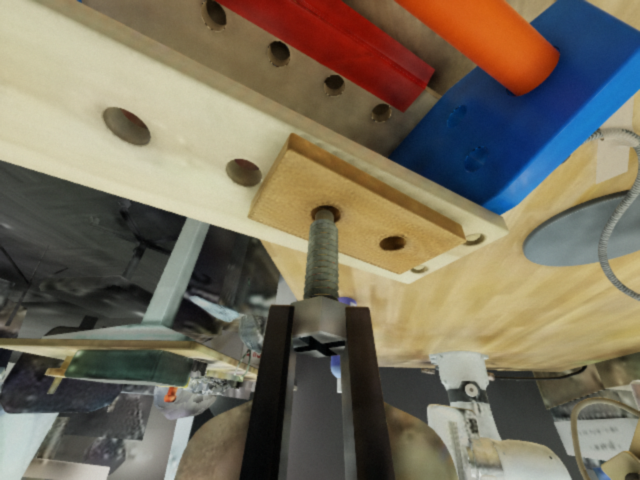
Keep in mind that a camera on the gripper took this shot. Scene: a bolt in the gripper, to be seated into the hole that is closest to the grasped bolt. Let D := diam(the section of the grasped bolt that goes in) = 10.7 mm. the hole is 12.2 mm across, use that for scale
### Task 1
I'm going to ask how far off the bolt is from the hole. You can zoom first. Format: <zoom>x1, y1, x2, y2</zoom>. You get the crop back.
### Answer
<zoom>240, 160, 410, 330</zoom>
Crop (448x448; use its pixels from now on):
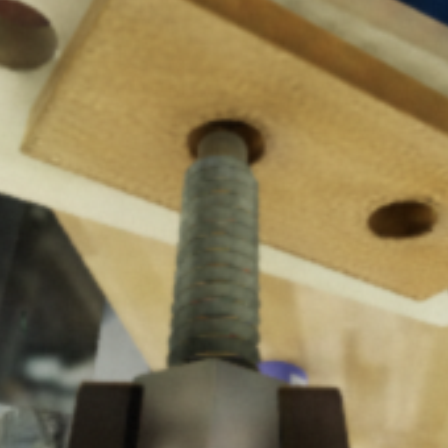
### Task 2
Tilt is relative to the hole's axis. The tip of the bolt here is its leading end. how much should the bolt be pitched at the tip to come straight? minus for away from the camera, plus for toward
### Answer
+7°
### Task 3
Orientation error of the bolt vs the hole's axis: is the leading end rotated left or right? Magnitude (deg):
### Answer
0°
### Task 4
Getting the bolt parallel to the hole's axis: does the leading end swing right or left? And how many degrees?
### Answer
0°
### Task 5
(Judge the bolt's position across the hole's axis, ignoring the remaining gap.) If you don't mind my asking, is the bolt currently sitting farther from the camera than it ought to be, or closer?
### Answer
closer
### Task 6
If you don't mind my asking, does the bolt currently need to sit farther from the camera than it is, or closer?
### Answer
farther
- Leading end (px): (222,147)
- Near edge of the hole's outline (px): (228,120)
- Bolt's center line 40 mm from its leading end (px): (212,391)
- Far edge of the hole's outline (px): (225,171)
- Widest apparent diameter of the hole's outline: 78 px
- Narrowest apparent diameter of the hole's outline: 50 px
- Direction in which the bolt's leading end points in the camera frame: [0.04, -0.75, 0.66]
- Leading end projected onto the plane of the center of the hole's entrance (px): (223,139)
